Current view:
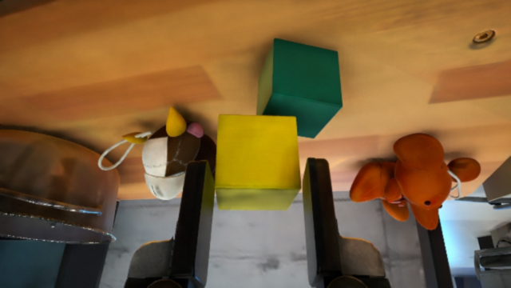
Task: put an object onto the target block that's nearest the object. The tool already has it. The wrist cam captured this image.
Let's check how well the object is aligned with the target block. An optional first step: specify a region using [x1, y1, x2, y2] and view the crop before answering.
[100, 18, 370, 288]
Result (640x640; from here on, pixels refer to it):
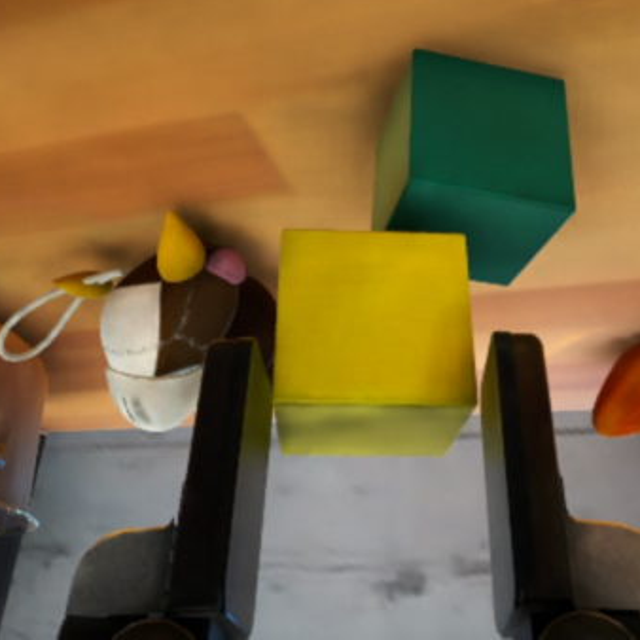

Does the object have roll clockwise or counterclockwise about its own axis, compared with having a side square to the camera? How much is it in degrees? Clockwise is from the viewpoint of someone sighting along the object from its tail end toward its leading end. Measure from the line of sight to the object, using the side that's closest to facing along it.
Clockwise, 4°

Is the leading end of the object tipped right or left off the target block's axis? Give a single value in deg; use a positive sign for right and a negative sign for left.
-3

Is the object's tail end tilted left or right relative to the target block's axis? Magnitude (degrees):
Right, 3°

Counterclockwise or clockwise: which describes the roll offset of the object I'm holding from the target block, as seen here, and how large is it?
Counterclockwise, 9°.

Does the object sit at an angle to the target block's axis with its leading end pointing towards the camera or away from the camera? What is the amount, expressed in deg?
0°

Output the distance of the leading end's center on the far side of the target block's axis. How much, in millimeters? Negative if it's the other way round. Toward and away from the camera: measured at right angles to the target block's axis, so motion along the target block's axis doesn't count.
-1.1

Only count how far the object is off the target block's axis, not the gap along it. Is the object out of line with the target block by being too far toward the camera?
Yes

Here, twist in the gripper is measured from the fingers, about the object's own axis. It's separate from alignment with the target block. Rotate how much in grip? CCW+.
+6°

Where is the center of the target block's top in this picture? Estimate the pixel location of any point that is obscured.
x=464, y=240

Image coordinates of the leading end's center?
x=368, y=273

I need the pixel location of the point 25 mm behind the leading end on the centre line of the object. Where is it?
x=369, y=410

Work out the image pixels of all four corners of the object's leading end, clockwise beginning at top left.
x=281, y=226, x=465, y=232, x=438, y=310, x=287, y=307

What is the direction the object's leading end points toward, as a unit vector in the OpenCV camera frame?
[-0.01, -0.89, 0.45]

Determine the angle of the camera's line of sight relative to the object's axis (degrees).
61°

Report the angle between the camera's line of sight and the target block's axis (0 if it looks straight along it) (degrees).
59°

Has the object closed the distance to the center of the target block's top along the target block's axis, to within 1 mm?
No

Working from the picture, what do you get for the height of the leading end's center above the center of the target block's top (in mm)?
7.8 mm

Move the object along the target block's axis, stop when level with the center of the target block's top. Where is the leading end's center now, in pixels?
x=370, y=235

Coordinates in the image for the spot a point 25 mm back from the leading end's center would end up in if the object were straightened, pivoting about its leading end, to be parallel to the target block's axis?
x=360, y=409
